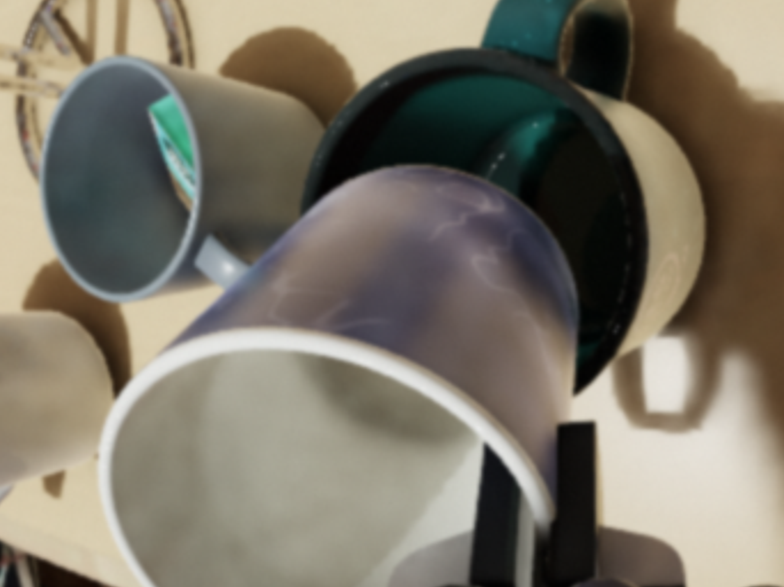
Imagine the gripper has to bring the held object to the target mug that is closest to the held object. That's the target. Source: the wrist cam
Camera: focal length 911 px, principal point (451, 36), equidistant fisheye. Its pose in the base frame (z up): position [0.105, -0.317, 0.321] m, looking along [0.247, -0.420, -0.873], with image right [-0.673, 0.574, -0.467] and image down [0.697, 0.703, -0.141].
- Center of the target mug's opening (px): (454, 239)
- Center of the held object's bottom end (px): (425, 309)
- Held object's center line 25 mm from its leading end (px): (404, 355)
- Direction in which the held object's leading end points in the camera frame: [0.17, -0.14, 0.98]
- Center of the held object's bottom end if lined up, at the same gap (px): (422, 243)
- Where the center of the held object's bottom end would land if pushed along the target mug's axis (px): (458, 301)
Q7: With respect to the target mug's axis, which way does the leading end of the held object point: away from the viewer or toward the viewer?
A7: Away
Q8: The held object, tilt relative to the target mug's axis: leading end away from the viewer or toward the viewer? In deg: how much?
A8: 13.9° away
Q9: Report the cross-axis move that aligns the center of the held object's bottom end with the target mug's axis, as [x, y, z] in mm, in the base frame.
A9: [-9.9, -13.2, 0.0]
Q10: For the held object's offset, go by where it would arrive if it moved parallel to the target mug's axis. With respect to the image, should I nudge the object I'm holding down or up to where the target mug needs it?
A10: up
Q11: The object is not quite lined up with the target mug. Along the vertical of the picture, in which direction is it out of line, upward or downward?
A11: Downward
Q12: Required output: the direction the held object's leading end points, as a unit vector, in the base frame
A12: [0.03, -0.41, -0.91]
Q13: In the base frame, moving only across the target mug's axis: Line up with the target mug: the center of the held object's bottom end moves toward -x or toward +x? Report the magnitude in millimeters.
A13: 9.9 mm -x
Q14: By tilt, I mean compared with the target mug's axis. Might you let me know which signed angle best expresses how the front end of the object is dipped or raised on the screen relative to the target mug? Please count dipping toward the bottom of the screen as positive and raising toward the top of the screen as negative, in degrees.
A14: -20.3°
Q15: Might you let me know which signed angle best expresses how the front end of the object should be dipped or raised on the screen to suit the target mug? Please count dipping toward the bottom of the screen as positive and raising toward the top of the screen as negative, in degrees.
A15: +20.3°
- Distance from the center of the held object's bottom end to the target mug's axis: 16.5 mm
